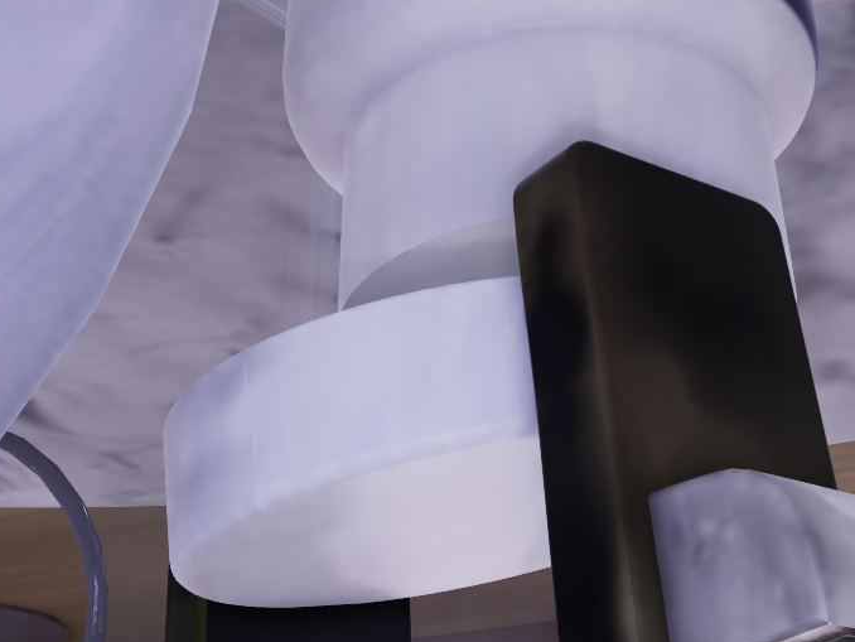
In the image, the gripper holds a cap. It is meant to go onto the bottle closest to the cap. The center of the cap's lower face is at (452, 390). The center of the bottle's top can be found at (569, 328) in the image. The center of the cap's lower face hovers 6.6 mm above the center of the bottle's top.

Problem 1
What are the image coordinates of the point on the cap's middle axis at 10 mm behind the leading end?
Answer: (472, 509)
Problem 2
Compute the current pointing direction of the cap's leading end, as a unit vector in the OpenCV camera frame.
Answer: [-0.21, -0.84, 0.49]
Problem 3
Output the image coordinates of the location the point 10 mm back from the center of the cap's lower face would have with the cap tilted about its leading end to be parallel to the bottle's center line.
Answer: (455, 507)
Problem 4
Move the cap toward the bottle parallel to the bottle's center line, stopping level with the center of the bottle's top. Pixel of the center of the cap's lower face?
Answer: (450, 319)
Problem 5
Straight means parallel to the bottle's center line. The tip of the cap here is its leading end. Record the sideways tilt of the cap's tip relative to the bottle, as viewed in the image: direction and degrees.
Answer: Left, 8°
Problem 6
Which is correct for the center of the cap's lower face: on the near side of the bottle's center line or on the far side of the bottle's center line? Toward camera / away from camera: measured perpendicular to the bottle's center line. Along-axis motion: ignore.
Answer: Near side
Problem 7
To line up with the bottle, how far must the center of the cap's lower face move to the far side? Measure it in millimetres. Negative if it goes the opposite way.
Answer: 3.1
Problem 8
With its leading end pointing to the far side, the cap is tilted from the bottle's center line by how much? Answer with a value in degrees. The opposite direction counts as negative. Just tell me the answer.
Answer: -6
